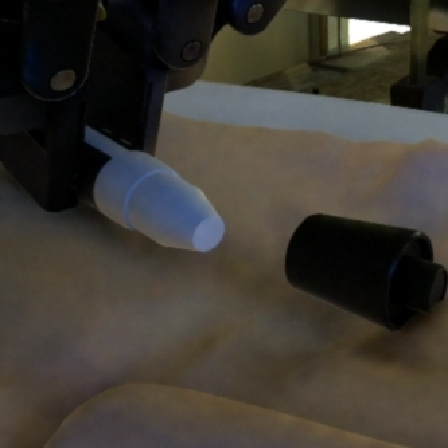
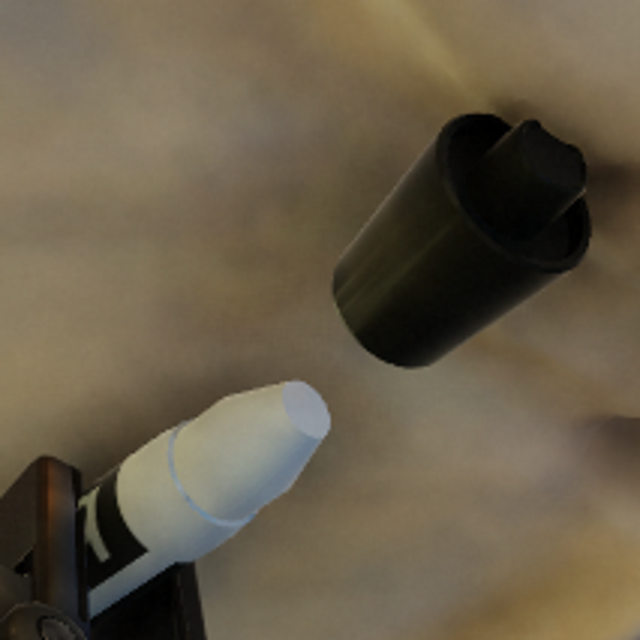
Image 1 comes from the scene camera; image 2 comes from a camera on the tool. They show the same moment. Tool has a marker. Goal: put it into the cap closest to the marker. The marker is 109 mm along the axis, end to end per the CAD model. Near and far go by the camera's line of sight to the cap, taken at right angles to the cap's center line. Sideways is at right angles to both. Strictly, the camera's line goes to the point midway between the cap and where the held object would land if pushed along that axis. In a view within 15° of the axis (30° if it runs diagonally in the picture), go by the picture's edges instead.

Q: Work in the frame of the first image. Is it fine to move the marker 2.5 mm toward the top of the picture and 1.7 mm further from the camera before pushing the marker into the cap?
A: Not yet. Tilt the marker's rear end 10.6° toward the bottom of the picture and 4.9° nearer to the camera, pivoting on its leading end. Then make that move, and guide it straight in.
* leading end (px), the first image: (209, 234)
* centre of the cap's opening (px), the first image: (308, 251)
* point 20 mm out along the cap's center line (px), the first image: (229, 228)
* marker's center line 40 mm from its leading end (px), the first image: (99, 167)
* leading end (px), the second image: (306, 408)
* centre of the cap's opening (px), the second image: (390, 308)
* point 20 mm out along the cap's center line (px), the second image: (299, 393)
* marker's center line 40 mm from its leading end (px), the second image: (117, 540)
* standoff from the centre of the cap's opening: 23.2 mm
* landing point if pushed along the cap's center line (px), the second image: (412, 312)
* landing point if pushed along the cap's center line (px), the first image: (300, 262)
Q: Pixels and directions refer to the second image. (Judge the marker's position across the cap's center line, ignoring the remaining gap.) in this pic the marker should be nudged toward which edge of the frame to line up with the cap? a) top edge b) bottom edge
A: a
